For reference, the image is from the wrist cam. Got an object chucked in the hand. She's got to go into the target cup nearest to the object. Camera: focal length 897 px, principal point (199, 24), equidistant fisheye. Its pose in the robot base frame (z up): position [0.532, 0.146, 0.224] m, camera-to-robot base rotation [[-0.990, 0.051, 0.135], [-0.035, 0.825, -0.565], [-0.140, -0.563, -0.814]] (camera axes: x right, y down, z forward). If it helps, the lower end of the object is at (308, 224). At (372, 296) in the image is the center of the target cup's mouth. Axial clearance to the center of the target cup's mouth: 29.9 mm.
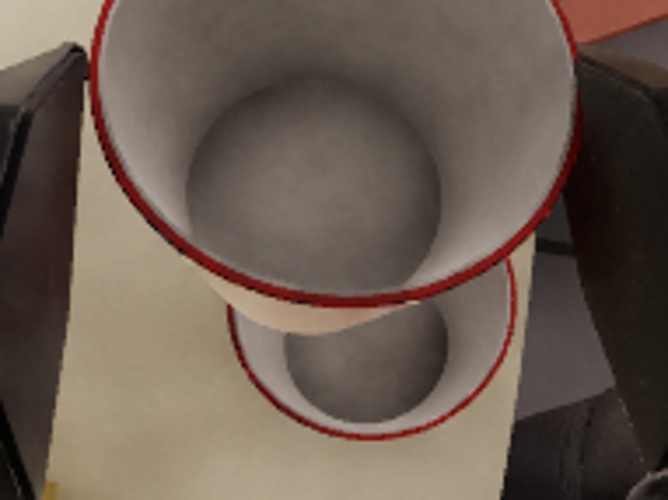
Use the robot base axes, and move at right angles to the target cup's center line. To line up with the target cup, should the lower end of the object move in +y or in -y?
+y

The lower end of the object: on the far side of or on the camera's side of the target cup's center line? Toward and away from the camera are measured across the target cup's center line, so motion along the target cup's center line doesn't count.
far side

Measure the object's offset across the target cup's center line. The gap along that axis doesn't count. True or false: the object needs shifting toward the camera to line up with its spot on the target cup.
True

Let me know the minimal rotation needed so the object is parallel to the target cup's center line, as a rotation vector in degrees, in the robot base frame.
[1, 6, 0]

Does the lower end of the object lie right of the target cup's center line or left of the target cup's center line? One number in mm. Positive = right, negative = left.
-11.0

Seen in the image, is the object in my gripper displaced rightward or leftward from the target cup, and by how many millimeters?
Leftward, 11.0 mm

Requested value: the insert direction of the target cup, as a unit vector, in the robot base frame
[0.00, 0.00, -1.00]

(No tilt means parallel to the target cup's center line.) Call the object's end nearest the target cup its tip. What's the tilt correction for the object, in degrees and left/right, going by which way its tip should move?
6° right

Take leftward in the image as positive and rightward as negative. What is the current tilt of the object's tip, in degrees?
6°

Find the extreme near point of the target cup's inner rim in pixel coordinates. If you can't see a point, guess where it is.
(370, 431)

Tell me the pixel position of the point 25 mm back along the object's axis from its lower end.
(322, 157)

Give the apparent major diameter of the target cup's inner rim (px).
272

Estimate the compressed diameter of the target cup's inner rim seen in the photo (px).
256

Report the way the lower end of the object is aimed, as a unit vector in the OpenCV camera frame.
[0.03, 0.55, 0.84]

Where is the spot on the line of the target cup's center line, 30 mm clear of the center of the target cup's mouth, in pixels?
(379, 239)

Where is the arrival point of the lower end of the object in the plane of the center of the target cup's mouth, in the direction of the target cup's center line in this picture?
(313, 283)

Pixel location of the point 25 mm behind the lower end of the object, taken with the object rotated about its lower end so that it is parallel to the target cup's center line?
(301, 154)
